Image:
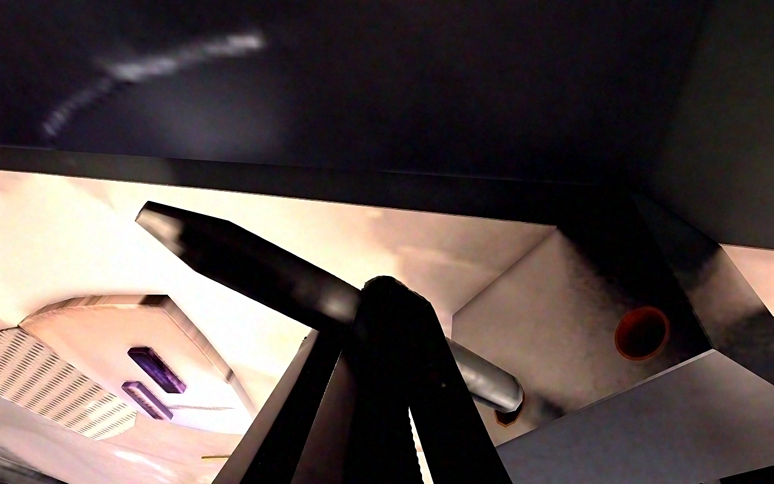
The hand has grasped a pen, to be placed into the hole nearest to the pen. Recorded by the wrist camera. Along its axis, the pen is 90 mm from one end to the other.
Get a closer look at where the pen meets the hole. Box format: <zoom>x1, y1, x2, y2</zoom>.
<zoom>390, 314, 560, 484</zoom>
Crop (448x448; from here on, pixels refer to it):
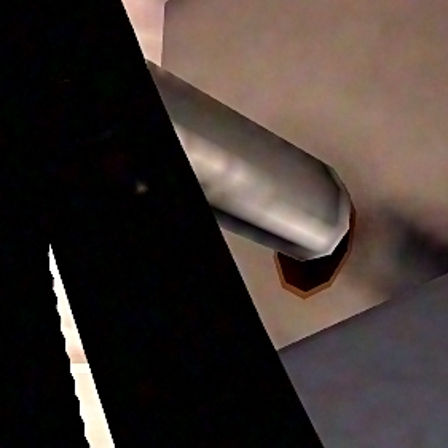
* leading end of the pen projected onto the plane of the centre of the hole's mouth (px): (338, 225)
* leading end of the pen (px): (304, 208)

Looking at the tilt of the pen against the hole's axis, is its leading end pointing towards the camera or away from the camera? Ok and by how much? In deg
away, 25°

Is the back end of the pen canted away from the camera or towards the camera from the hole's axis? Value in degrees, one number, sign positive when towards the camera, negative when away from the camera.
25
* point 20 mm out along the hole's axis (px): (147, 153)
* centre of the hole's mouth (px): (313, 235)

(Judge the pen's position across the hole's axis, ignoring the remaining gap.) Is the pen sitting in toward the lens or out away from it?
in

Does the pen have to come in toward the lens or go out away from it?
out
